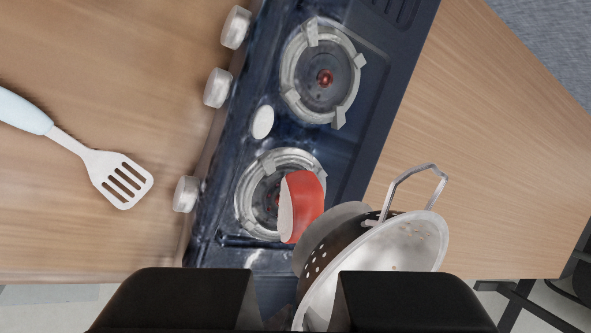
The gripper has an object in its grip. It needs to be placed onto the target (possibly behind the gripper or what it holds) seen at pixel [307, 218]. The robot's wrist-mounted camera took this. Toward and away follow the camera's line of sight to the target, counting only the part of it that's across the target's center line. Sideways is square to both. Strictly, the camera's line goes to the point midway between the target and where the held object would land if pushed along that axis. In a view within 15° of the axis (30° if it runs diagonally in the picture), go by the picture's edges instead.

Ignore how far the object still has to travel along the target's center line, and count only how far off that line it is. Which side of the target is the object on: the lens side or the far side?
the lens side
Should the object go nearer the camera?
No
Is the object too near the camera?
Yes
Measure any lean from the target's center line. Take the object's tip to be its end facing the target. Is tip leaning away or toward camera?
toward
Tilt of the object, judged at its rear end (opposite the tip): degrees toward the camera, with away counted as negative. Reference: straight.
-9°
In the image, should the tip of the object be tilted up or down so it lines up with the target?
down
